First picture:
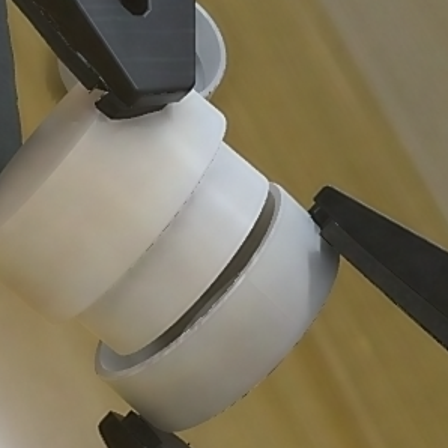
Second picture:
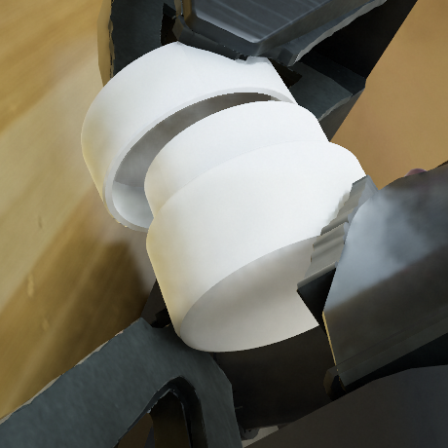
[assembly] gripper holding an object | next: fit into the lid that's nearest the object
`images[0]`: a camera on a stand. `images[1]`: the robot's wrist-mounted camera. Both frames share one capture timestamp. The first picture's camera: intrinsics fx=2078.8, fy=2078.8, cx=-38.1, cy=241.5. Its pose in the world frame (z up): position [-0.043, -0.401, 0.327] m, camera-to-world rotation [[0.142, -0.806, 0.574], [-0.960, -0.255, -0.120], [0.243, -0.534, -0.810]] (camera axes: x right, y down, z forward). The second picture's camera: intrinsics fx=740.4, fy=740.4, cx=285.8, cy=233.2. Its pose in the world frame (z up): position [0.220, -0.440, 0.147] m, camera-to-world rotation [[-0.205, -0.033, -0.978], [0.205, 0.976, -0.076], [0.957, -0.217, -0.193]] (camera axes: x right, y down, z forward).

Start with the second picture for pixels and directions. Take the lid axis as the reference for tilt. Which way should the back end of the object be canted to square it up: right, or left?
It should be canted right.
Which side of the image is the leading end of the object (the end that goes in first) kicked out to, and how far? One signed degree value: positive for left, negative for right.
-5°
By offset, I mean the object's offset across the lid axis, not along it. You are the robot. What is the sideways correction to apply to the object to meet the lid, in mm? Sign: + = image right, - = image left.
-3.7 mm
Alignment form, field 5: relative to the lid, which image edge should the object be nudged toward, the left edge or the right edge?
Left edge
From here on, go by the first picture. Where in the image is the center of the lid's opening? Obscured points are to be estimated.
(185, 278)
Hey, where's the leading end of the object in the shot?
(190, 265)
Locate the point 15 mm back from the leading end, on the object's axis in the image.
(100, 190)
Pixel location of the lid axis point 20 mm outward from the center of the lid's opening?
(74, 174)
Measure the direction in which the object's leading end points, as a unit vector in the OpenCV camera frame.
[0.77, 0.63, 0.14]
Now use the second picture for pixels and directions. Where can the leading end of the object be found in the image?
(235, 165)
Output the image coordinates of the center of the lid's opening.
(208, 166)
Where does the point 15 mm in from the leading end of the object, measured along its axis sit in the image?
(270, 245)
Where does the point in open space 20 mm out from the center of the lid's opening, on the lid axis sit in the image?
(264, 269)
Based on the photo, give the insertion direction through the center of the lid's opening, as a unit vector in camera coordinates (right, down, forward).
[-0.45, -0.78, 0.44]
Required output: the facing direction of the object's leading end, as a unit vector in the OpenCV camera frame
[-0.37, -0.82, 0.43]
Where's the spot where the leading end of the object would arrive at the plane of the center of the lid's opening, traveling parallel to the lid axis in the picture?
(230, 156)
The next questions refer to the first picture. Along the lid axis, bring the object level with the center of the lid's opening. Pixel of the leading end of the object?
(200, 274)
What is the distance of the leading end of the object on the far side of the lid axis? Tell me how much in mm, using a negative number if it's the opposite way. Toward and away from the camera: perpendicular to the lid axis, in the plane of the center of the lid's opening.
-3.4
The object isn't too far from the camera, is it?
No, it isn't.
